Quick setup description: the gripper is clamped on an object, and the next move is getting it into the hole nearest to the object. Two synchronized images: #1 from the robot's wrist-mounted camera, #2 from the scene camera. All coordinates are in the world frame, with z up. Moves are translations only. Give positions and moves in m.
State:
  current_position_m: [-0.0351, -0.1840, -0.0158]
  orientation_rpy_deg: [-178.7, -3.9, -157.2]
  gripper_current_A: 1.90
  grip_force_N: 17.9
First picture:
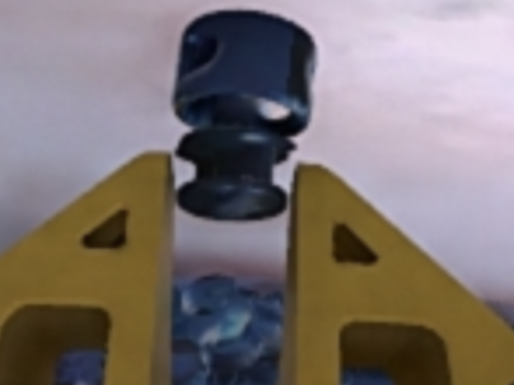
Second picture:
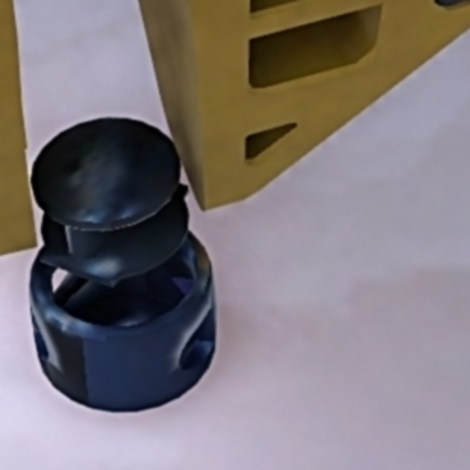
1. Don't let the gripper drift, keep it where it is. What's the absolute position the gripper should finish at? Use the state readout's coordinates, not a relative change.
[-0.0351, -0.1840, -0.0158]
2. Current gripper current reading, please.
1.90 A
